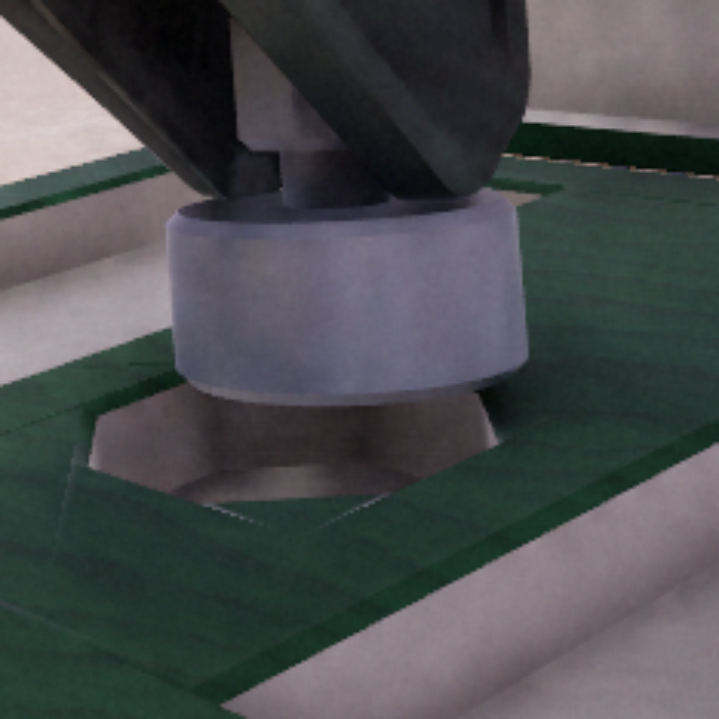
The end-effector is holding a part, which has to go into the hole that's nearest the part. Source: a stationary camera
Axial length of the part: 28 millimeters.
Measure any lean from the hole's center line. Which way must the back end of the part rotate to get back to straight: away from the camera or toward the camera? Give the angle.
Toward the camera, 7°
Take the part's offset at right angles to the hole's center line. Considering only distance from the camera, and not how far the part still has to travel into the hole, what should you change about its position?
Move it closer to the camera
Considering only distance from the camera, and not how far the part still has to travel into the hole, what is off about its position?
It is too far from the camera
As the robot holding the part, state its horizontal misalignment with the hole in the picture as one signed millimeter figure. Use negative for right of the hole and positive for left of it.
-5 mm
